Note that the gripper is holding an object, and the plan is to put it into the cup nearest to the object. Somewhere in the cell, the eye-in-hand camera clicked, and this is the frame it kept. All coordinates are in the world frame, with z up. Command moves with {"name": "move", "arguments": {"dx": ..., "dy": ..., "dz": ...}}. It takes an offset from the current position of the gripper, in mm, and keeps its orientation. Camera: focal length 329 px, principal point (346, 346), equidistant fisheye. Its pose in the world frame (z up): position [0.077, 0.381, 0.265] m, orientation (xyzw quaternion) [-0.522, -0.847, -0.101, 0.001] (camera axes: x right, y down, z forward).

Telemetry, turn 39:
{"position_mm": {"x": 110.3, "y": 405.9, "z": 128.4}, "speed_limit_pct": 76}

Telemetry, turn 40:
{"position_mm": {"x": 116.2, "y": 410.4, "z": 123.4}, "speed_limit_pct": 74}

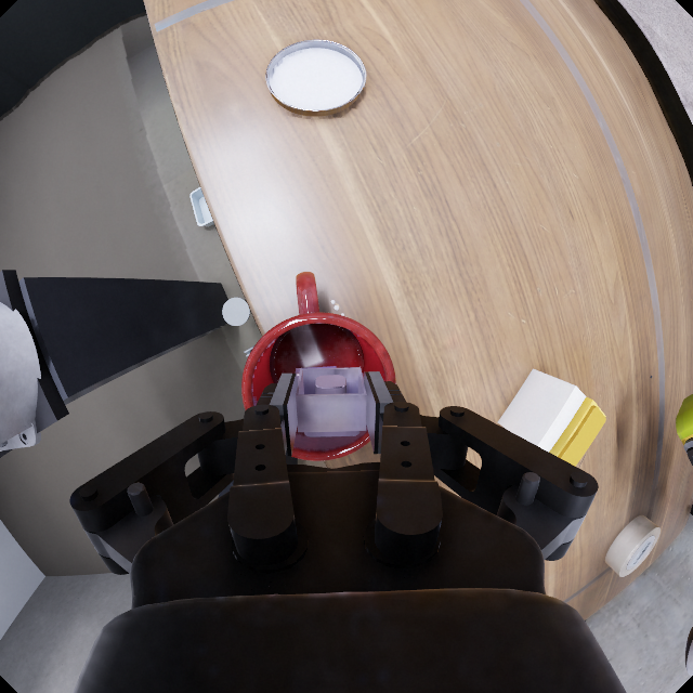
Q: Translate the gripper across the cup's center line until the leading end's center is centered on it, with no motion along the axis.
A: {"name": "move", "arguments": {"dx": 10.7, "dy": -1.1, "dz": 0.0}}
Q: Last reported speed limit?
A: 74%
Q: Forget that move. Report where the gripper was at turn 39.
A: {"x": 110.3, "y": 405.9, "z": 128.4}
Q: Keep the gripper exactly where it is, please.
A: {"name": "move", "arguments": {"dx": 0.0, "dy": 0.0, "dz": 0.0}}
